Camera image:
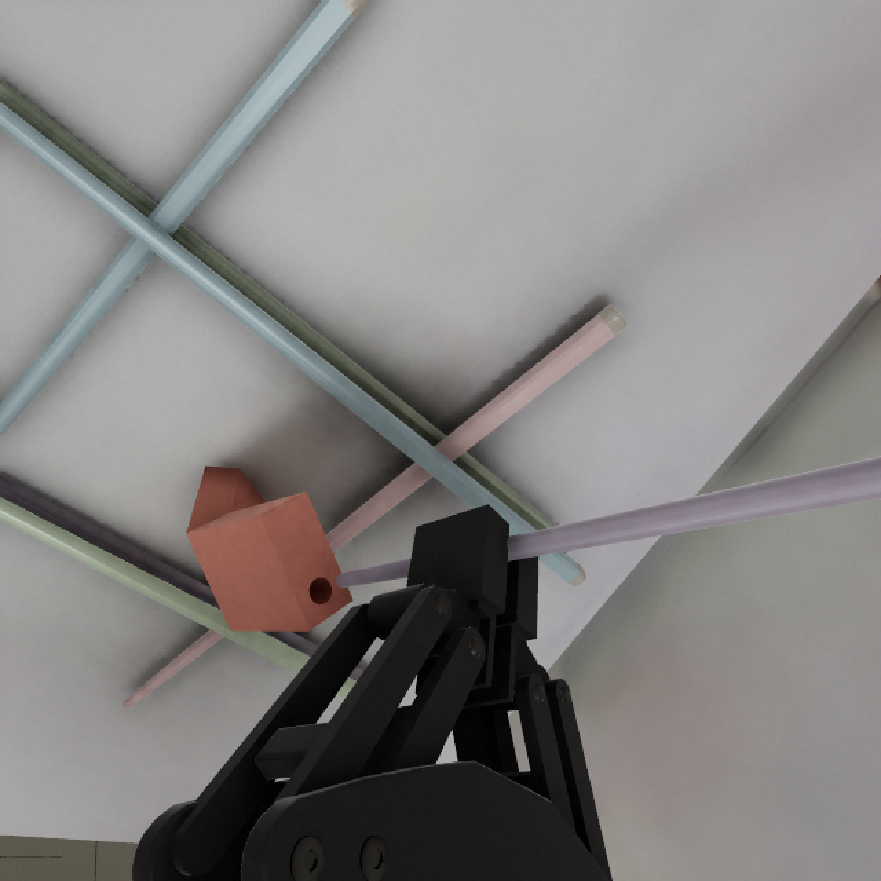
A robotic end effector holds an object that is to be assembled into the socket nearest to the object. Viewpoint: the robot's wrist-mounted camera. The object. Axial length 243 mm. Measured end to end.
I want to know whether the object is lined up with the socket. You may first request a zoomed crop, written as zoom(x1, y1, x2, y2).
zoom(290, 480, 460, 650)
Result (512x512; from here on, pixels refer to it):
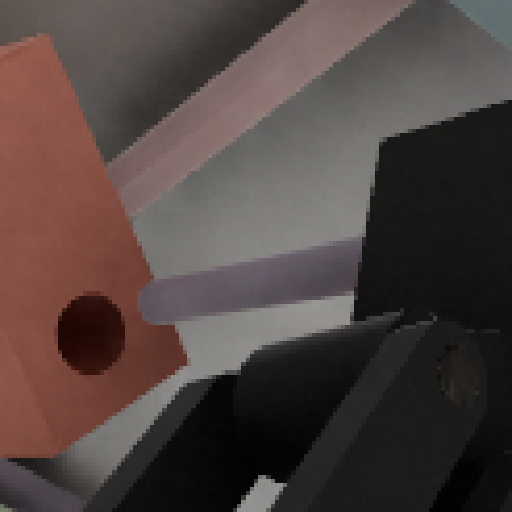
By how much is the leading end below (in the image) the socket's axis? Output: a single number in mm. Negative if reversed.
-2
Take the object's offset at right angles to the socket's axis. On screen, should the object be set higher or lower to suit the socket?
lower
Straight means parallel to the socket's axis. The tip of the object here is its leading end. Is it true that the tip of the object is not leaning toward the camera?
No
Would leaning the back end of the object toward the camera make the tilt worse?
No
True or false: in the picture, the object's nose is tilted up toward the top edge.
False
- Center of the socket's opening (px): (91, 333)
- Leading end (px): (147, 304)
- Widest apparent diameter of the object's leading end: 46 px
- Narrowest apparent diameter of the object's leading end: 32 px
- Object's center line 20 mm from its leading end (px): (335, 268)
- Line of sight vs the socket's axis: 33.1 degrees
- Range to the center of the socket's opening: 17.0 cm
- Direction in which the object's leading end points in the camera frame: [-0.79, 0.25, 0.56]
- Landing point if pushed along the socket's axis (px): (90, 309)
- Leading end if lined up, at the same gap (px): (149, 329)
